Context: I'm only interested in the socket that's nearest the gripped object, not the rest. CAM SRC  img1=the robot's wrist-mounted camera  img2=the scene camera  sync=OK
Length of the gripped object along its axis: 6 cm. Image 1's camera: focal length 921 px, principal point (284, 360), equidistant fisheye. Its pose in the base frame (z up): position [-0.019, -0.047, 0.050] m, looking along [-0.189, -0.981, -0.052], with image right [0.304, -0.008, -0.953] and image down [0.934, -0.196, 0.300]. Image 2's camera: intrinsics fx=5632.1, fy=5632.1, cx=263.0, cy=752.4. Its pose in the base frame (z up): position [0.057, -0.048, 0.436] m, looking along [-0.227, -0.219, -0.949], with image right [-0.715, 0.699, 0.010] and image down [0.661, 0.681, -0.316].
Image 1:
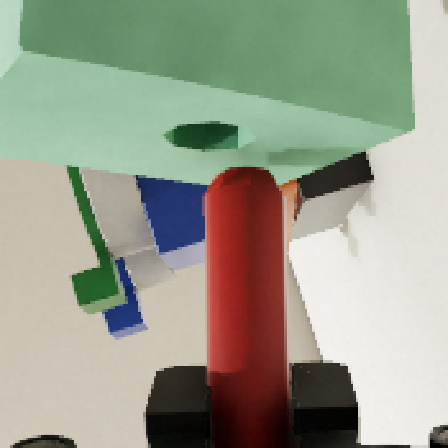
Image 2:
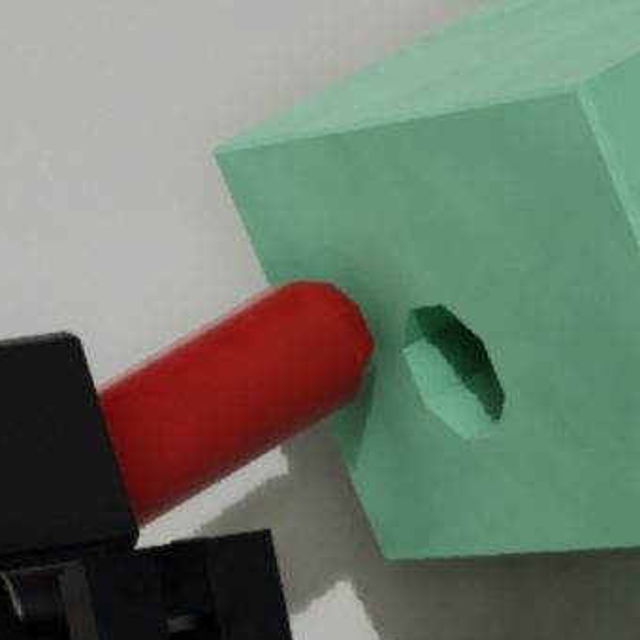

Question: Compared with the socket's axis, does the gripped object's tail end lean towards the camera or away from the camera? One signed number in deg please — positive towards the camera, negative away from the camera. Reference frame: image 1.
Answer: 1
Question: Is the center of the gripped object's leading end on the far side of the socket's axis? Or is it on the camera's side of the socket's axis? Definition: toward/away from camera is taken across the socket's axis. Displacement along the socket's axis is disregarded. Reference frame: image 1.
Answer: far side
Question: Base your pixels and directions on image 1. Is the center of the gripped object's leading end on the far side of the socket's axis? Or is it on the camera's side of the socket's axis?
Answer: far side
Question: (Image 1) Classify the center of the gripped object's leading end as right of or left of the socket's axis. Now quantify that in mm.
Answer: 5 mm right
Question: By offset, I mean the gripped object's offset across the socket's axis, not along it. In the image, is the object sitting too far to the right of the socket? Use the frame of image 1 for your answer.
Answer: Yes
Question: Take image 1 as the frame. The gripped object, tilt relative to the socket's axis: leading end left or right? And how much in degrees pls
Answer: 1° left
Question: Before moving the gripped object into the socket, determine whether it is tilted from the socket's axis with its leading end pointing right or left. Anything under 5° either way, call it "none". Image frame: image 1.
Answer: none
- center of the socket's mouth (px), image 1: (209, 136)
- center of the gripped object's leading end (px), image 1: (244, 173)
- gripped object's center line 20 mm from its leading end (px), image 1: (247, 323)
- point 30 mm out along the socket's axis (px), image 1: (208, 381)
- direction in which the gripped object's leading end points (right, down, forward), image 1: [-0.03, -1.00, 0.10]
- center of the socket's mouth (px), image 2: (453, 372)
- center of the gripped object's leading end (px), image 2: (343, 325)
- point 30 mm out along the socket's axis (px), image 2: (146, 547)
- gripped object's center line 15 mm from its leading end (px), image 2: (193, 413)
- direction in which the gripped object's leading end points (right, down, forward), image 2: [0.75, -0.47, 0.46]
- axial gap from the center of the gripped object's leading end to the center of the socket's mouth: 2 mm
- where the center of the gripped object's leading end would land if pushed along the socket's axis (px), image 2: (364, 313)
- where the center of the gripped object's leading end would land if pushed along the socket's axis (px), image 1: (244, 158)
